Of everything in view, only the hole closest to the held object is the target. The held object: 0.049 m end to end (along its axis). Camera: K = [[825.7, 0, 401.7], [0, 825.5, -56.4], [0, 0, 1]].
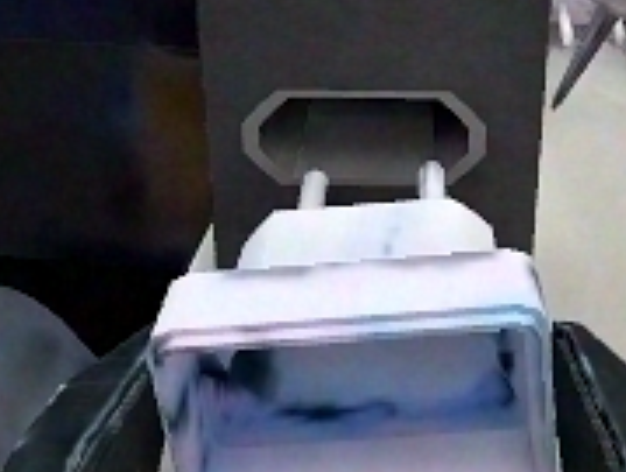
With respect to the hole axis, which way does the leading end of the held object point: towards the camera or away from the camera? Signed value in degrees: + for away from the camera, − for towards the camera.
0
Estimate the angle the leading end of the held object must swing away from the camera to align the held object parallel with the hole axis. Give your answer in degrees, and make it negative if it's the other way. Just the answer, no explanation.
0
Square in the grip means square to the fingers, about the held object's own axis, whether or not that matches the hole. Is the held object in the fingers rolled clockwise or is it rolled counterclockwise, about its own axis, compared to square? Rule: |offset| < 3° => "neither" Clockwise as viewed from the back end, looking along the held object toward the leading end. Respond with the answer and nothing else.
counterclockwise
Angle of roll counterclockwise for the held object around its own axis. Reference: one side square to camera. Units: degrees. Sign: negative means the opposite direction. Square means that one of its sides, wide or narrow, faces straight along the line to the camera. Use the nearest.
9
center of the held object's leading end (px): [373, 170]
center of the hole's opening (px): [364, 139]
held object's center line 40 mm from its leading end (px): [361, 365]
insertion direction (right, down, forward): [0.01, -0.32, 0.95]
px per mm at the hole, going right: 5.7
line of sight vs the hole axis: 32°
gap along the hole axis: 9.4 mm
